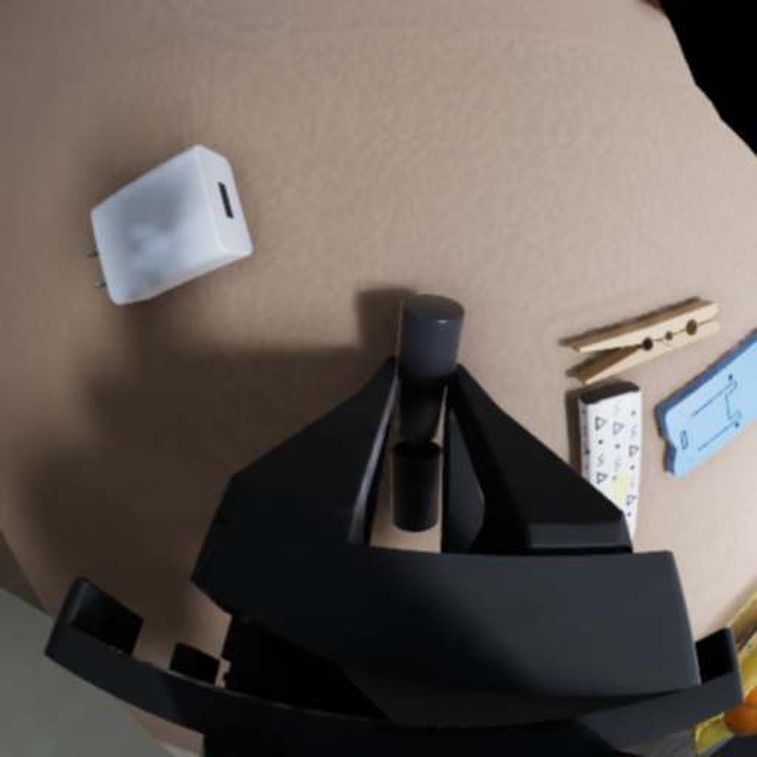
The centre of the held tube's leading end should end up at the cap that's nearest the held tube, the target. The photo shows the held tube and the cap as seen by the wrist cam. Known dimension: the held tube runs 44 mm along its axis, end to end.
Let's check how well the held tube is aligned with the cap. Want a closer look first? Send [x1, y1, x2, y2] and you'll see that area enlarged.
[300, 280, 520, 500]
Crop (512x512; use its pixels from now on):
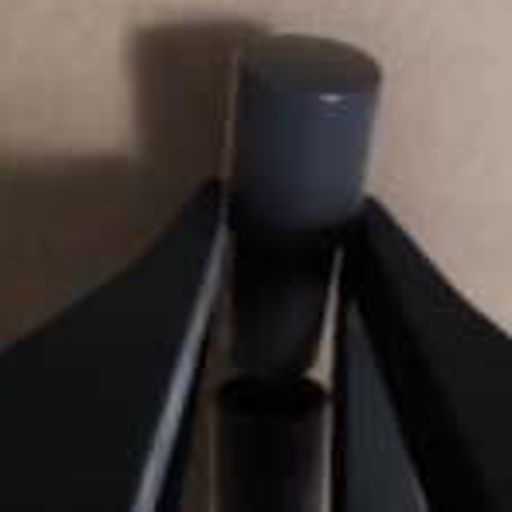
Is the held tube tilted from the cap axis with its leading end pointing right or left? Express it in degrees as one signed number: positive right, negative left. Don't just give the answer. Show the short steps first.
Leading end at (271, 348)
30 mm back along its center line: (297, 163)
If it were straight, that would be at (271, 138)
The difference has a component of 24.5 px right
At about 7.86 px/mm, that's 24.5 / 7.86 = 3.1 mm
Its back end leans asin(3.1 / 30) = 6° that way, so its leading end points left
Answer: -6
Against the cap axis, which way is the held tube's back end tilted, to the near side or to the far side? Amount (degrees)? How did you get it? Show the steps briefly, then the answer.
If it were straight, the held tube would be seen about 66° from end-on
It's seen about 49° from end-on
Its back end leans 66 - 49 = 17° to the near side, so its leading end points to the far side
Answer: Near side, 17°
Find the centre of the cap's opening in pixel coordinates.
(269, 394)
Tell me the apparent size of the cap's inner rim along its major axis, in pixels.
107 px
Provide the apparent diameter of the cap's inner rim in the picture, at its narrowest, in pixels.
48 px
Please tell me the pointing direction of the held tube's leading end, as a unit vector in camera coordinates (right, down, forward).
[-0.05, 0.83, 0.56]
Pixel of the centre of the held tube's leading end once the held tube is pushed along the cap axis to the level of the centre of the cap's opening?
(271, 394)
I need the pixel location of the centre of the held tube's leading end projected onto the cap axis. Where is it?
(270, 347)
